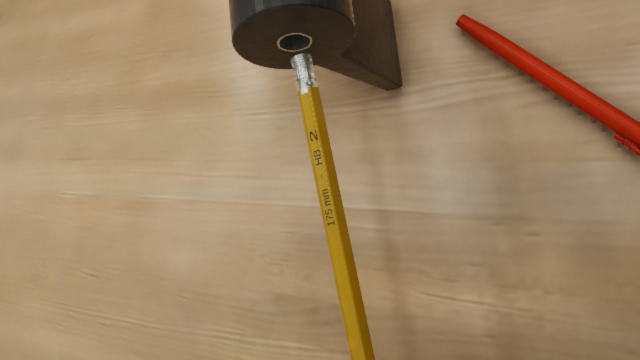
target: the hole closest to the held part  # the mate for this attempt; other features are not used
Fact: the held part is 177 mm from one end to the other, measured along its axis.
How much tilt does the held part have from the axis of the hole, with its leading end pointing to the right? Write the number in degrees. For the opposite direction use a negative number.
-5
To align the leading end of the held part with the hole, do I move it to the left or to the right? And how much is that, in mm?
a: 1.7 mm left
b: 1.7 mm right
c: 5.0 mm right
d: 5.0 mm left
a
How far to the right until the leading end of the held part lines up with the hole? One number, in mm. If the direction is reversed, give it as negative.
-1.7
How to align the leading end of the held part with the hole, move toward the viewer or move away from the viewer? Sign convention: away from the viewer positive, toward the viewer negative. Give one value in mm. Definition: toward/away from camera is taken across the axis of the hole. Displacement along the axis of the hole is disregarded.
5.6
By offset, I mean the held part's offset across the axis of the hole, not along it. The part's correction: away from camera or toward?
Away from the camera.
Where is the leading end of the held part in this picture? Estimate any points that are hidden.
(301, 58)
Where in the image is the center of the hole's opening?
(294, 42)
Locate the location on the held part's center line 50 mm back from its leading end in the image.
(329, 196)
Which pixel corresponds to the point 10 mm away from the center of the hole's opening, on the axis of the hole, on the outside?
(297, 68)
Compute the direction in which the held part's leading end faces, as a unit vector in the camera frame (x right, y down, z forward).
[-0.20, -0.97, 0.13]
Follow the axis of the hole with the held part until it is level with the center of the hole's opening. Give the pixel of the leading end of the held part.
(298, 34)
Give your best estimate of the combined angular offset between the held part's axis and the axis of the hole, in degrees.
5°
